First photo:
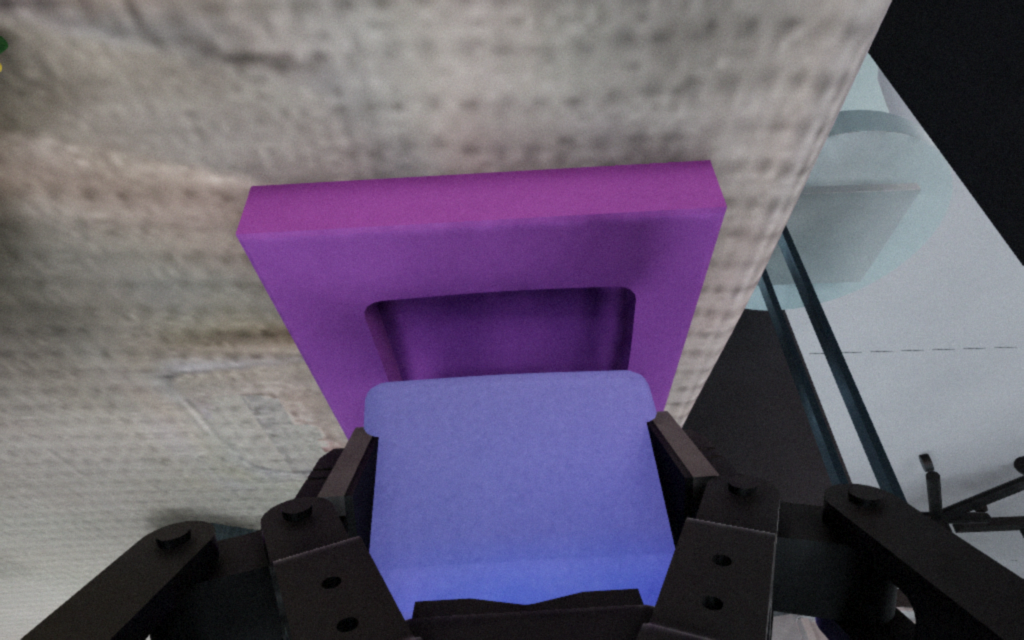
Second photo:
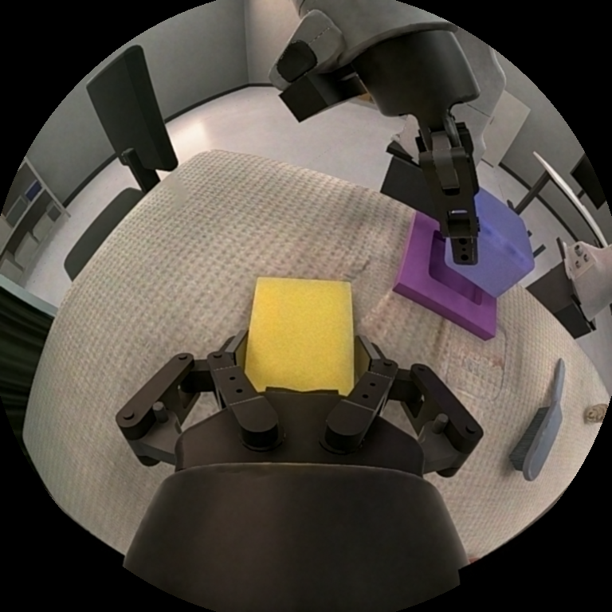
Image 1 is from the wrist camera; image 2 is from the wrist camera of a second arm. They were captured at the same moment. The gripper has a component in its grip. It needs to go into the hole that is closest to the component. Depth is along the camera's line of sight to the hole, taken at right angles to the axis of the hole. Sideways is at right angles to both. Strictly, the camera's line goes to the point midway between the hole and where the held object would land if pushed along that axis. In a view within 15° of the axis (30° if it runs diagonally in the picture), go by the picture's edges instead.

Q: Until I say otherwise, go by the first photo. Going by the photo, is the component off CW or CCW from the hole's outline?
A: It's off 2.0° CW.

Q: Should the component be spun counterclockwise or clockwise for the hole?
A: Counterclockwise

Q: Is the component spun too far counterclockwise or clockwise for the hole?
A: Clockwise

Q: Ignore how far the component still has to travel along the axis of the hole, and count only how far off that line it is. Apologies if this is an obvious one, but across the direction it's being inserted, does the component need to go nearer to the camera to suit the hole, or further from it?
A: nearer

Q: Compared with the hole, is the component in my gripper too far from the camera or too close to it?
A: It's too far from the camera.

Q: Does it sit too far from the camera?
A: Yes.
